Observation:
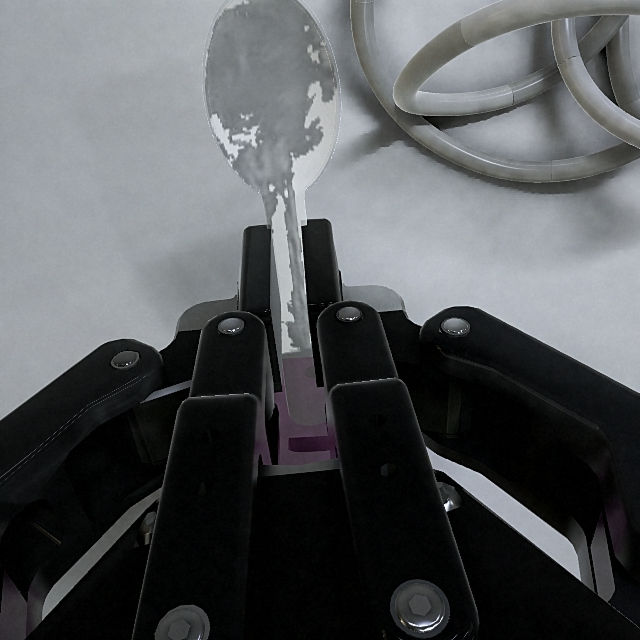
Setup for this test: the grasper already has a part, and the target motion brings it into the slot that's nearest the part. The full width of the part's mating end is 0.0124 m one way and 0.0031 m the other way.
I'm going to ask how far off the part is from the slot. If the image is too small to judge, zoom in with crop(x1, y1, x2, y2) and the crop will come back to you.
crop(230, 310, 400, 480)
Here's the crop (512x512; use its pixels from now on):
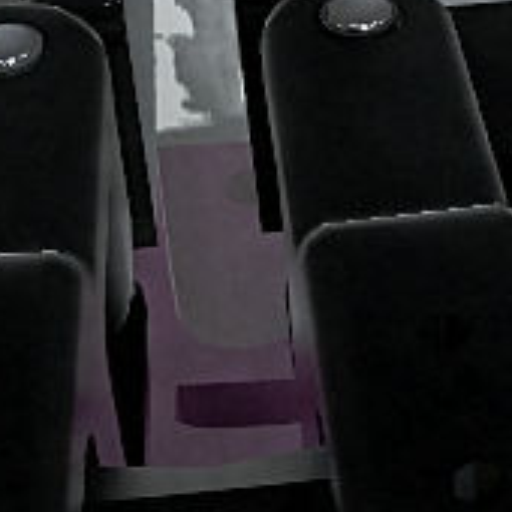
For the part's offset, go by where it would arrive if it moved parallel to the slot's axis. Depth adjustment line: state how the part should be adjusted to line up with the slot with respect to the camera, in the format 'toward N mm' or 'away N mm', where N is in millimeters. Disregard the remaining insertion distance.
toward 2 mm
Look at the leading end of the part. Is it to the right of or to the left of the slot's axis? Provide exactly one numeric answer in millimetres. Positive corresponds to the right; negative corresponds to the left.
0
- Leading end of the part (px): (243, 341)
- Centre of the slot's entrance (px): (251, 403)
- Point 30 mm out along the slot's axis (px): (226, 183)
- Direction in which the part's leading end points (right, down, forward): [0.07, 0.78, 0.62]
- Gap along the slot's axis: 7 mm
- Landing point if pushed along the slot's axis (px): (248, 387)
